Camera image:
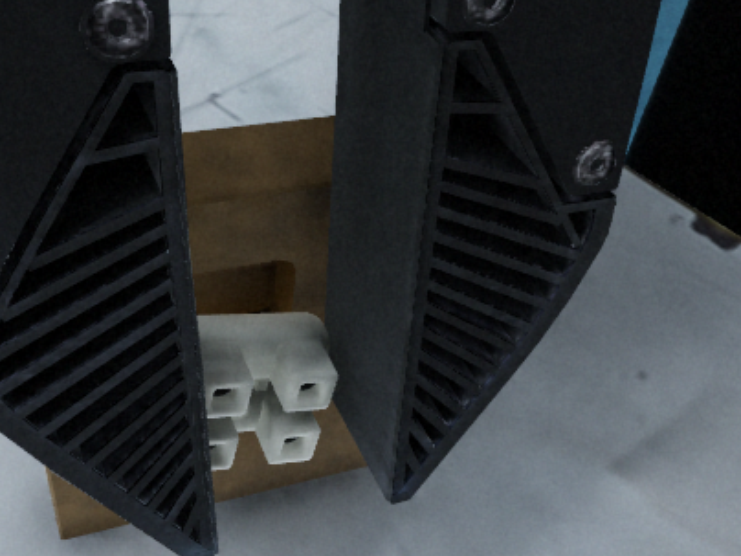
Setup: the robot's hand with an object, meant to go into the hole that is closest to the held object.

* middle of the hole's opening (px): (211,318)
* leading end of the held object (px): (232,355)
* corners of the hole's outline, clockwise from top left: (122,285), (297,257), (288,345), (129,376)
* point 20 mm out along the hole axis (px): (249,422)
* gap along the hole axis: 10 mm
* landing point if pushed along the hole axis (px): (213,304)

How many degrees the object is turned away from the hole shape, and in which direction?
12° clockwise

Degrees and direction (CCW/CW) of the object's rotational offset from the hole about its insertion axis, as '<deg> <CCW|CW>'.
12 CW

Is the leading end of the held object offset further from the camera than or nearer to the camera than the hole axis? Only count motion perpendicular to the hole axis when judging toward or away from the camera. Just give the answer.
nearer

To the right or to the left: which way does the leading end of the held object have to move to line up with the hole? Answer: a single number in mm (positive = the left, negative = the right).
1

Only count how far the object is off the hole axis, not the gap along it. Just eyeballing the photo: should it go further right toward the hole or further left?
It should go further left.

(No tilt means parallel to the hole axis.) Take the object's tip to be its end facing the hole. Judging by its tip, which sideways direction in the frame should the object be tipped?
Right

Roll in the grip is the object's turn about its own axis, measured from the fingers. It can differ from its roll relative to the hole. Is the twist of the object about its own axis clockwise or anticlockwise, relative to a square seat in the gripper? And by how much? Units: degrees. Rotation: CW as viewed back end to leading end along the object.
clockwise, 11°

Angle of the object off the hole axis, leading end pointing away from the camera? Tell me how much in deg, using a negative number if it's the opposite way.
7

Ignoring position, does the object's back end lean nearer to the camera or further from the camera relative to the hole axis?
nearer
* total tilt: 8°
